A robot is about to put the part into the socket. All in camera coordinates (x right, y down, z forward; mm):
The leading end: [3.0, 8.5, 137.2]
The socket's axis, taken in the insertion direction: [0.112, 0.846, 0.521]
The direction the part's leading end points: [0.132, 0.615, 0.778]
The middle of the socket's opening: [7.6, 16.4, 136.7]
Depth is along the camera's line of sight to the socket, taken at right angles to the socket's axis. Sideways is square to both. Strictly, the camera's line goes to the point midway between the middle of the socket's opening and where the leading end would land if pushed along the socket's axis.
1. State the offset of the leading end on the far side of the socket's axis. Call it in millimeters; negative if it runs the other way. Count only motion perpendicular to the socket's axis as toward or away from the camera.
5
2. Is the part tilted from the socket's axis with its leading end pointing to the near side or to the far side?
far side
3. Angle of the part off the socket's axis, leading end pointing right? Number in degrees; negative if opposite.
2
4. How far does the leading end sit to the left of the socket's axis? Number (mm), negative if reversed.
4
